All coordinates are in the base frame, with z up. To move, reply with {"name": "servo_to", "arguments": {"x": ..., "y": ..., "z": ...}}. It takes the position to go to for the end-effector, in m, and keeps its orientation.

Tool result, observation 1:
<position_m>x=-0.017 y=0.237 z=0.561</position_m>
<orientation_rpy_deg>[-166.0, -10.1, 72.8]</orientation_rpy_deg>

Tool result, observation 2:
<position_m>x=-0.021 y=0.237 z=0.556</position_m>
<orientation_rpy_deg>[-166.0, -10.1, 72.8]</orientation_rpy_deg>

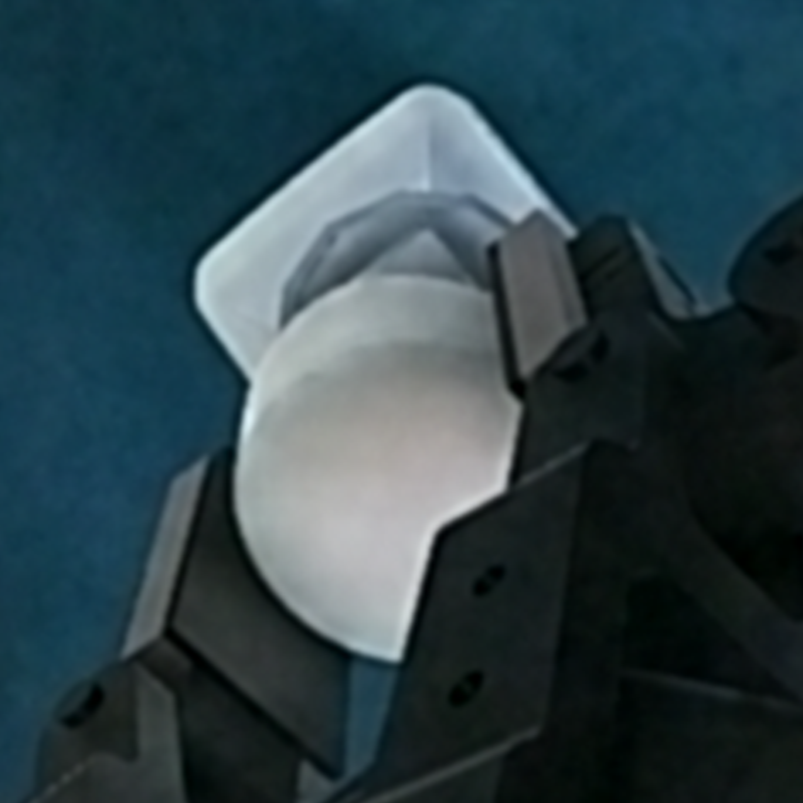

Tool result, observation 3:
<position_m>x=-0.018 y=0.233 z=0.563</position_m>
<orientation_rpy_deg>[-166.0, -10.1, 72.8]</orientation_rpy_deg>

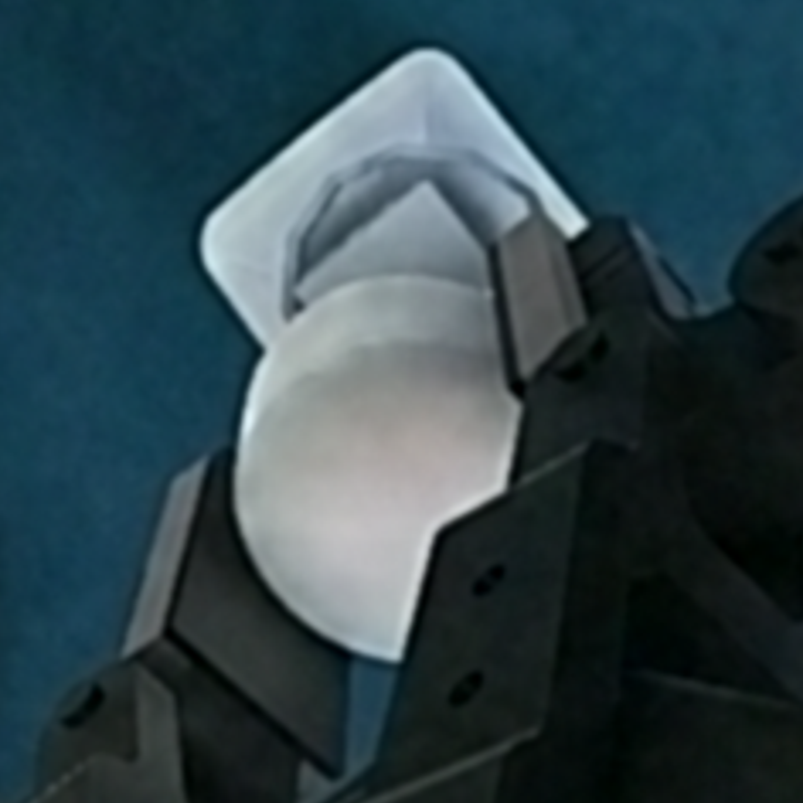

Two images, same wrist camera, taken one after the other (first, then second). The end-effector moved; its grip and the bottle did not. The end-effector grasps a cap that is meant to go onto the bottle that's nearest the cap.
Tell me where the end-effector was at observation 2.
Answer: x=-0.021 y=0.237 z=0.556

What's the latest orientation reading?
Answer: [-166.0, -10.1, 72.8]

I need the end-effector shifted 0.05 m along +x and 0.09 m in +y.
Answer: {"name": "servo_to", "arguments": {"x": 0.032, "y": 0.323, "z": 0.563}}
